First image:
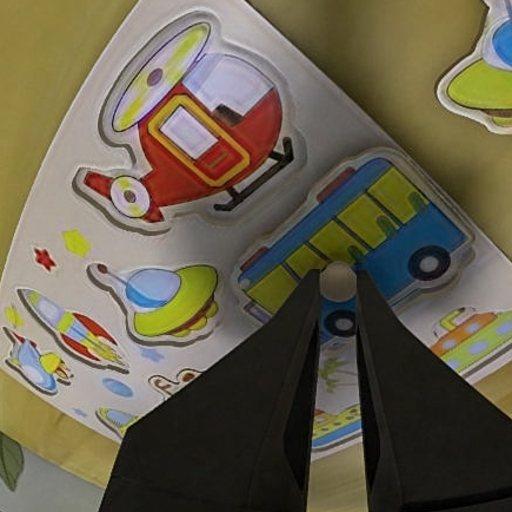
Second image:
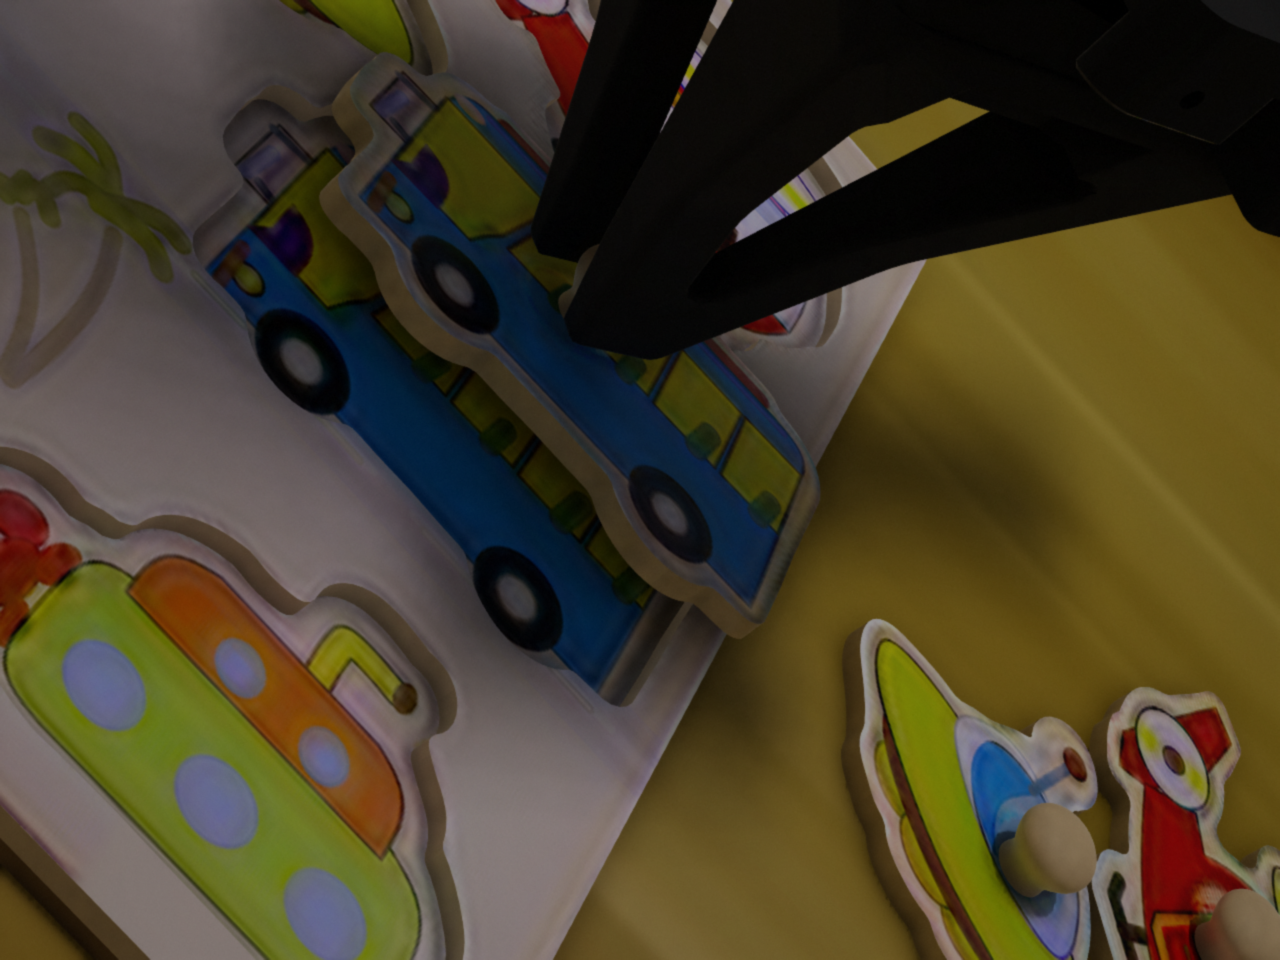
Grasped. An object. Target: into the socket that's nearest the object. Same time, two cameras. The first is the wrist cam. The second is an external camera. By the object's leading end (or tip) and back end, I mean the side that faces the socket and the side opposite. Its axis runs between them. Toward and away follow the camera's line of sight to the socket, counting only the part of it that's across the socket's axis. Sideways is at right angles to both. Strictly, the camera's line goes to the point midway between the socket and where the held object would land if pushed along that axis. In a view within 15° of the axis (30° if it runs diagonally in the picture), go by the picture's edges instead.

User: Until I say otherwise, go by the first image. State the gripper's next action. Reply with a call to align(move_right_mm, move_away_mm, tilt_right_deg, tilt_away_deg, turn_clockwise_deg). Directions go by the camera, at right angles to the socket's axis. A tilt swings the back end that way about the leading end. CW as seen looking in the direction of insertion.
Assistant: align(4.5, 15.2, 5, 5, 0)
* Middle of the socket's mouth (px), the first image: (357, 291)
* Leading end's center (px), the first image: (340, 268)
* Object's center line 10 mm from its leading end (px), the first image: (339, 287)
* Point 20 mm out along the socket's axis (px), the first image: (364, 334)
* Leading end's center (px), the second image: (558, 336)
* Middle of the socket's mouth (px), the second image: (458, 375)
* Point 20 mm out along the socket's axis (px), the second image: (570, 287)
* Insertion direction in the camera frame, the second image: [-0.67, 0.48, 0.56]
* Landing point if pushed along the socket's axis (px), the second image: (535, 353)
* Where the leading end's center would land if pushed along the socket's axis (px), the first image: (339, 260)
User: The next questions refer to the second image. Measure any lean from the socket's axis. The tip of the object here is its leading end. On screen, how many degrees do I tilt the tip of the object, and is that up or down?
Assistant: 2.1°, up
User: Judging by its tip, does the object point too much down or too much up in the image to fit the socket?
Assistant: down
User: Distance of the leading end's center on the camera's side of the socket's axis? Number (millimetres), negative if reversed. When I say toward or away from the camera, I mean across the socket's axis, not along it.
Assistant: -15.4
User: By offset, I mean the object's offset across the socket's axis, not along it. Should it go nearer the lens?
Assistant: Yes
